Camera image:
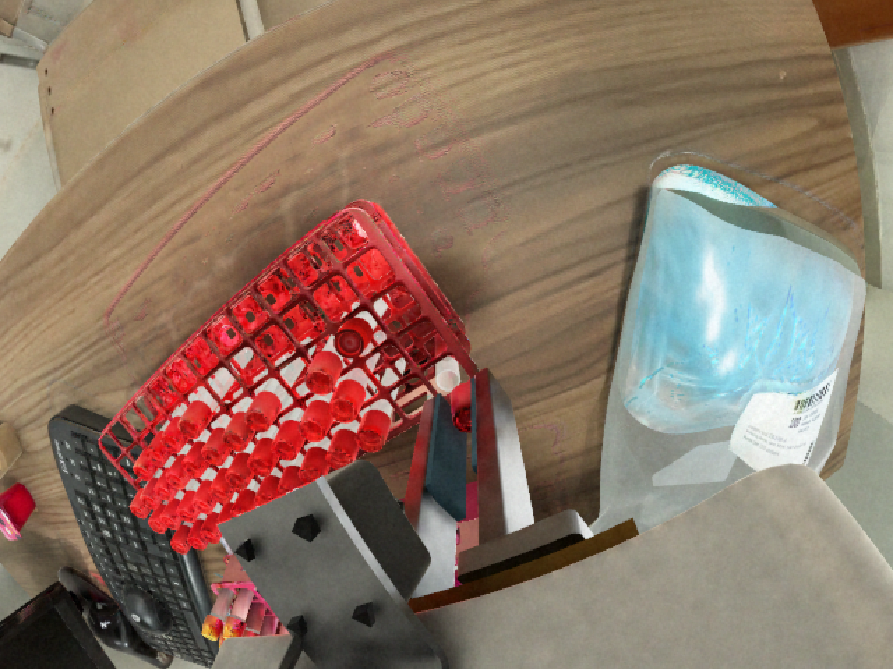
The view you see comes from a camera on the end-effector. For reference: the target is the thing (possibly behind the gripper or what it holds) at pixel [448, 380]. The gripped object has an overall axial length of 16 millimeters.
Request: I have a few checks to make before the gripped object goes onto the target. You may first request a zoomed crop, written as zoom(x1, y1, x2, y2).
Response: zoom(380, 330, 520, 470)
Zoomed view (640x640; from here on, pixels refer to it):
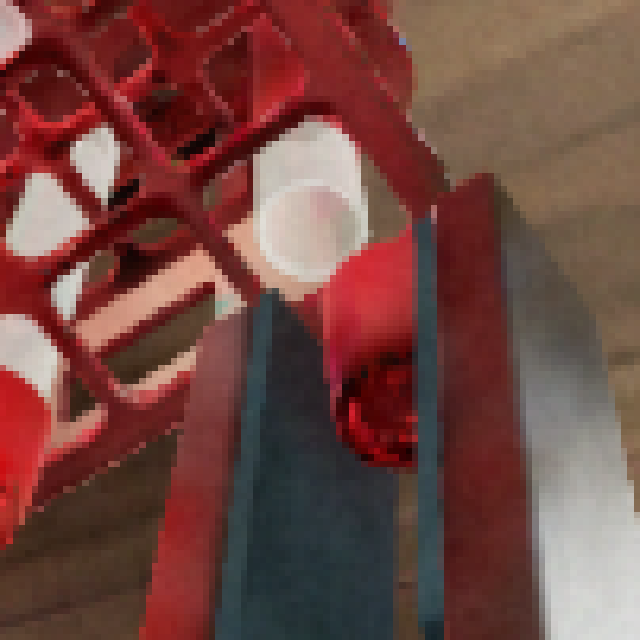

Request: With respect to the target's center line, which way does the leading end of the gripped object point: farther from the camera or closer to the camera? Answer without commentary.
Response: closer

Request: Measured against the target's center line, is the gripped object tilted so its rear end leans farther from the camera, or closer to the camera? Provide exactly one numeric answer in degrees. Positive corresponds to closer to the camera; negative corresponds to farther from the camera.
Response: -11

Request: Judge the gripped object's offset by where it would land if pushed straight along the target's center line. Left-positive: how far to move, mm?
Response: 7.4 mm

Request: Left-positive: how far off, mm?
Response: -7.4 mm

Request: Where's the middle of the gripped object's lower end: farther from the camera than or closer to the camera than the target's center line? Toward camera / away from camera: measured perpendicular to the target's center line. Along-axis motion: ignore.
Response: farther

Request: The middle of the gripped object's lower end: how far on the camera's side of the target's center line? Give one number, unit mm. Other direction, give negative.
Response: -1.9

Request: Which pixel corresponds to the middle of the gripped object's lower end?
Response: (399, 298)

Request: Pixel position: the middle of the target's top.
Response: (312, 230)

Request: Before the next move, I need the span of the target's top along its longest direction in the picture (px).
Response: 114 px

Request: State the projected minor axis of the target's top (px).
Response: 103 px

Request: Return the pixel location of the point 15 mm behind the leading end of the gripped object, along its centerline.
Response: (411, 407)

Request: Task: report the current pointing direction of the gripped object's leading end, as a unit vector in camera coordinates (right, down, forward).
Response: [-0.03, -0.51, 0.86]

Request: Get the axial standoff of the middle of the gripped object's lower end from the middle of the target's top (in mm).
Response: 13.1 mm

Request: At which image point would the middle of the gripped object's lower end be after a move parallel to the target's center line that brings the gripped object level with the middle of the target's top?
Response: (388, 237)

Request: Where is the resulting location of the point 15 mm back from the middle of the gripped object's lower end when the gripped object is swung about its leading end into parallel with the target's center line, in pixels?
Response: (413, 379)

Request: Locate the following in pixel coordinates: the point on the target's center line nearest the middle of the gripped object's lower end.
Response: (317, 291)
